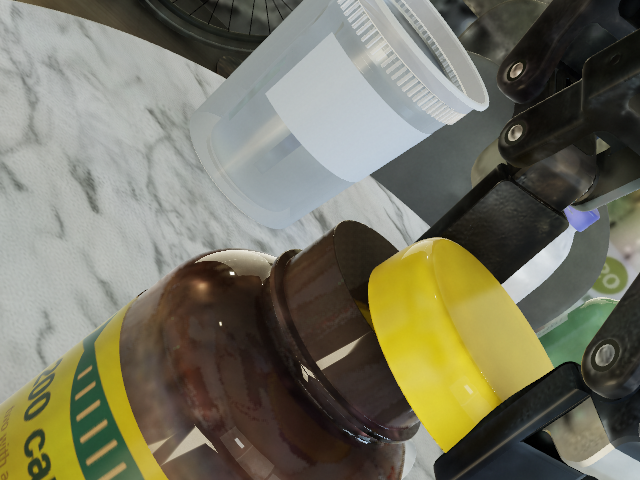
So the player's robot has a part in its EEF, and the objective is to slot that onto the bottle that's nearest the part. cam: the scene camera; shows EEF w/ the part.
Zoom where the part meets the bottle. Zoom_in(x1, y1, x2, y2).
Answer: zoom_in(230, 100, 610, 480)
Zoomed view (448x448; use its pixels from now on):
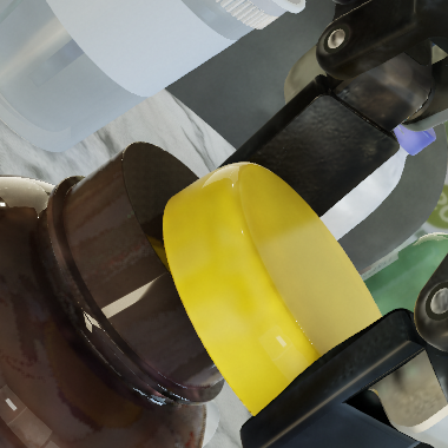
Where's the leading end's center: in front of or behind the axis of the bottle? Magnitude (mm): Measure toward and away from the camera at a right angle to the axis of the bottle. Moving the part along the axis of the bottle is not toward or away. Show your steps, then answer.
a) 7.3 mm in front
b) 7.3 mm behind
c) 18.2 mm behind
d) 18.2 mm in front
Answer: Leading end at (257, 326), bottle at (203, 241)
Gap along the axis ≈ 5.9 mm
Pushed straight on, it lands at (231, 342)
Its miss has a component of 33.4 px toward the viewer
Scale that way ≈ 1.84 px/mm
Offset = 33.4 / 1.84 = 18.2 mm
Answer: d
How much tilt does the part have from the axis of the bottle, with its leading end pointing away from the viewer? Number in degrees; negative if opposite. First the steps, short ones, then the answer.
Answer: Leading end at (257, 326)
10 mm back along its center line: (302, 299)
If it were straight, that would be at (301, 297)
The difference has a component of 0.3 px away from the viewer
At about 1.72 px/mm, that's 0.3 / 1.72 = 0.2 mm
Its back end leans asin(0.2 / 10) = 1° that way, so its leading end points toward the viewer
Answer: -1
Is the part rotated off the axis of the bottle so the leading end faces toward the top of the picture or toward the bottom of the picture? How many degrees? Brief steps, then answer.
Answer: Leading end at (257, 326)
10 mm back along its center line: (302, 299)
If it were straight, that would be at (301, 297)
The difference has a component of 2.1 px toward the bottom of the picture
At about 5.64 px/mm, that's 2.1 / 5.64 = 0.4 mm
Its back end leans asin(0.4 / 10) = 2° that way, so its leading end points toward the top of the picture
Answer: Up, 2 degrees
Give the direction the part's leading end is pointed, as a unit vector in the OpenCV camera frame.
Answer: [-0.77, 0.53, 0.36]
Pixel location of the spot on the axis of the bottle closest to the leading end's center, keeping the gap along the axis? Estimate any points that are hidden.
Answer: (227, 225)
